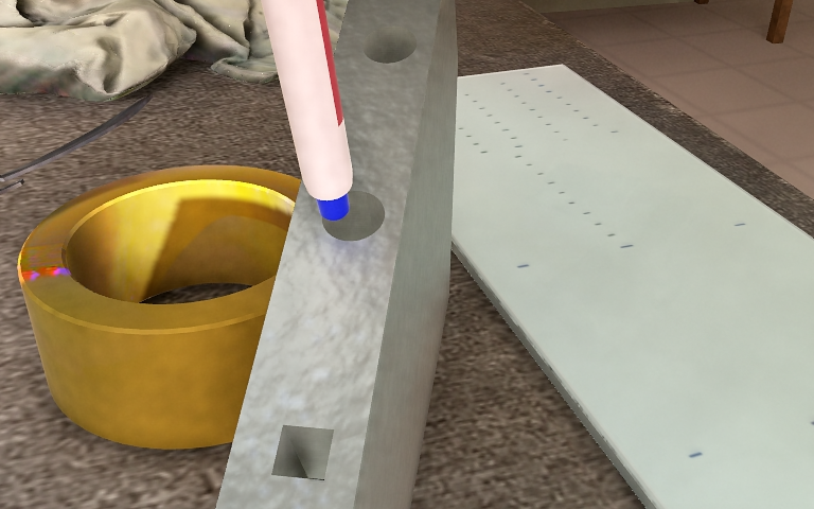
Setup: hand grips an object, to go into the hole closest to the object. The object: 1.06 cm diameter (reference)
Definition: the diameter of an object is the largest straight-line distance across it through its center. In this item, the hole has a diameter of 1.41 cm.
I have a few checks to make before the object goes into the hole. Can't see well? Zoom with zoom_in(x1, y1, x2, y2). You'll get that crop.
zoom_in(160, 40, 430, 310)
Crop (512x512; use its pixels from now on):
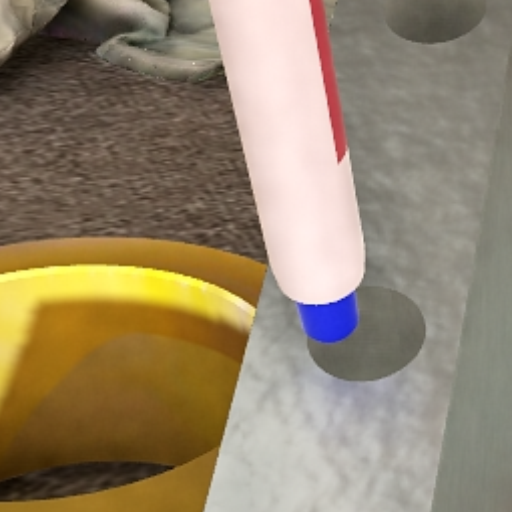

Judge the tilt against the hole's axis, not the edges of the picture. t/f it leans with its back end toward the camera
false

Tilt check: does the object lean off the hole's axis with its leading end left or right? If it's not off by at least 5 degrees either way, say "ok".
ok

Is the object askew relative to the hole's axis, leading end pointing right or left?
left

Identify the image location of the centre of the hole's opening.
(366, 333)

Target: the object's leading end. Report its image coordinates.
(331, 325)

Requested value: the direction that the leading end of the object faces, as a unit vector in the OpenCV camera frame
[0.08, 0.65, 0.76]

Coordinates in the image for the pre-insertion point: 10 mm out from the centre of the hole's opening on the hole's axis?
(354, 278)

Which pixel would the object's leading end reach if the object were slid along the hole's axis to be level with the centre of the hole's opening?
(334, 339)

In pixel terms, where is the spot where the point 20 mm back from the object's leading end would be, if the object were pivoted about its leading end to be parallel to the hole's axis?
(302, 208)
